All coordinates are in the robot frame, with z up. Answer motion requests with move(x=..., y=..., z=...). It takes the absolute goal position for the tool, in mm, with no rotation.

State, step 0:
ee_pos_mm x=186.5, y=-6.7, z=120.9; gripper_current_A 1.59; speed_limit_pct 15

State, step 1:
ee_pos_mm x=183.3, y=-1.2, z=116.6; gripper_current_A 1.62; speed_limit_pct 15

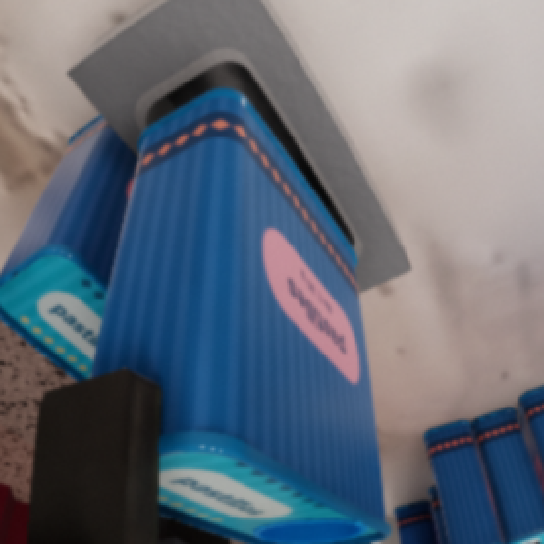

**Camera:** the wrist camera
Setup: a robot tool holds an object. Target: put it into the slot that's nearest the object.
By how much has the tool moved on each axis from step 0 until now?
x=-3.2, y=5.5, z=-4.3

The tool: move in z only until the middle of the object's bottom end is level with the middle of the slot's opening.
move(x=183.3, y=-1.2, z=102.7)

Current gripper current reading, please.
1.62 A
